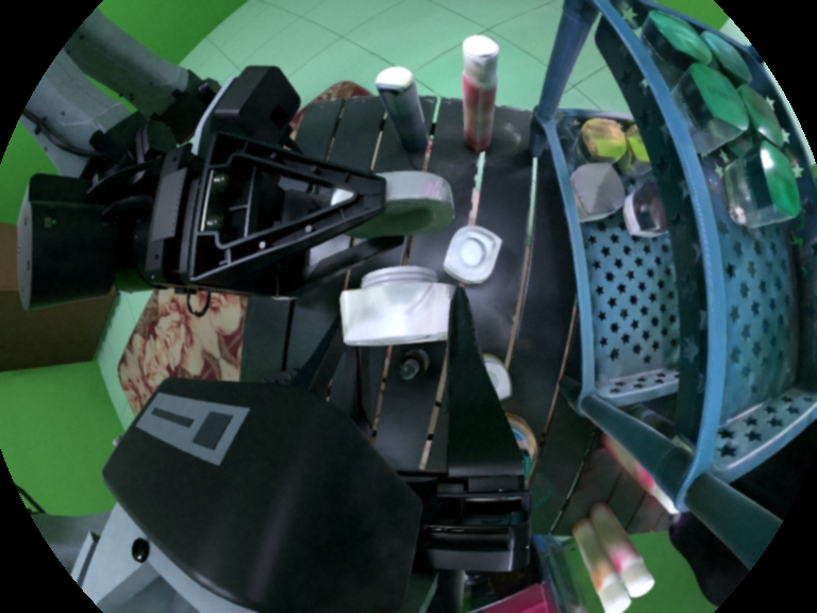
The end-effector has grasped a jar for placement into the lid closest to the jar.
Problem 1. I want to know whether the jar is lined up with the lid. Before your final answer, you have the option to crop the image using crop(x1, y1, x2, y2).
crop(260, 170, 500, 410)
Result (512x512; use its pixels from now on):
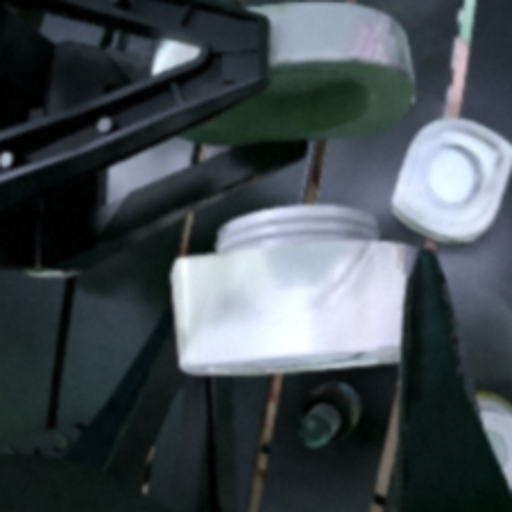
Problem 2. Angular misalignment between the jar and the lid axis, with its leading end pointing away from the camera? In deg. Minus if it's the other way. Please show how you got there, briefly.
If it were straight, the jar would be seen about 81° from end-on
It's seen about 74° from end-on
Its rear end leans 81 - 74 = 7° nearer to the camera, so its leading end points further from the camera
Answer: 7
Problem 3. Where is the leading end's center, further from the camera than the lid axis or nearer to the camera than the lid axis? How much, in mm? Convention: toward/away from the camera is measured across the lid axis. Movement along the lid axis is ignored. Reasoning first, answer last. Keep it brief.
Leading end at [297, 230], lid at [286, 110]
Gap along the axis ≈ 24.5 mm
Pushed straight in, it lands at [288, 126]
Its miss has a component of 16.8 px further from the camera
Scale that way ≈ 1.48 px/mm
Offset = 16.8 / 1.48 = 11.4 mm
Answer: Further, 11.4 mm
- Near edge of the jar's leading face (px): [295, 205]
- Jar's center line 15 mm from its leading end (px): [302, 297]
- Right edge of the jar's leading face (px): [376, 224]
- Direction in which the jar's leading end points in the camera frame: [-0.08, -0.98, 0.18]
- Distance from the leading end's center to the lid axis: 11.3 mm
